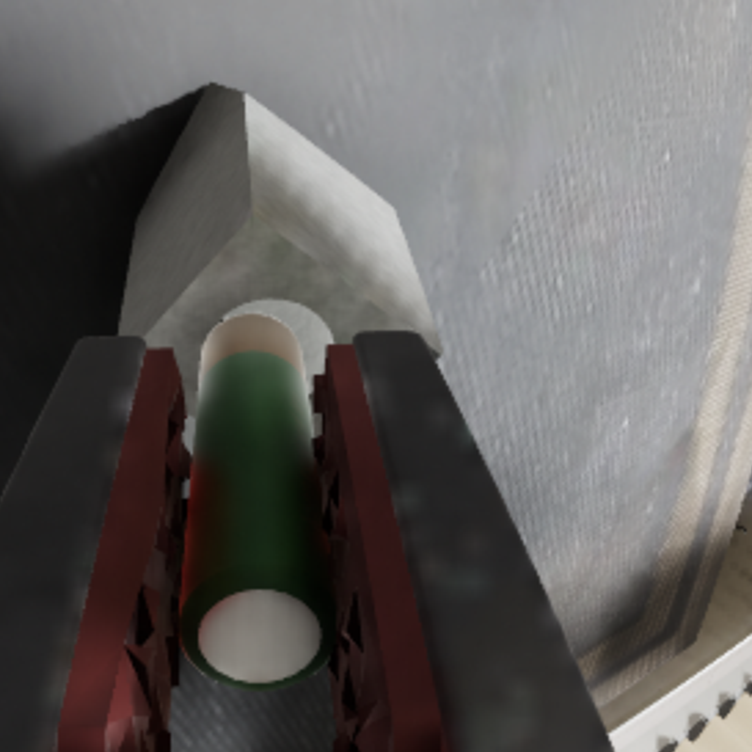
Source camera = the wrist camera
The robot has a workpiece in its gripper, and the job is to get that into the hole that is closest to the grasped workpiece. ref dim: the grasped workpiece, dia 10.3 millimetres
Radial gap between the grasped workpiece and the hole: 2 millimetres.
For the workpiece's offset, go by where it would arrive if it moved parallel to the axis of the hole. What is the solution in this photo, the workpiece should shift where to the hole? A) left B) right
B
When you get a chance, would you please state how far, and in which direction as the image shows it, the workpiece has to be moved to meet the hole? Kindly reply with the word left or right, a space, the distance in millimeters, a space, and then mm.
right 2.0 mm
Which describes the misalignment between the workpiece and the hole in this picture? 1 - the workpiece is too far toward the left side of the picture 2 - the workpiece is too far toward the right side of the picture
1
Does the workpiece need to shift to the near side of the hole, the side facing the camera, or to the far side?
far
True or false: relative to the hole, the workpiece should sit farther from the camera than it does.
True
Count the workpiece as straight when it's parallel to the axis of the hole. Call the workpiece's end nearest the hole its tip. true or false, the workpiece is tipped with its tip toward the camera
false
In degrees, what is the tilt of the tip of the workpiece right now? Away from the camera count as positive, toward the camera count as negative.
+11°
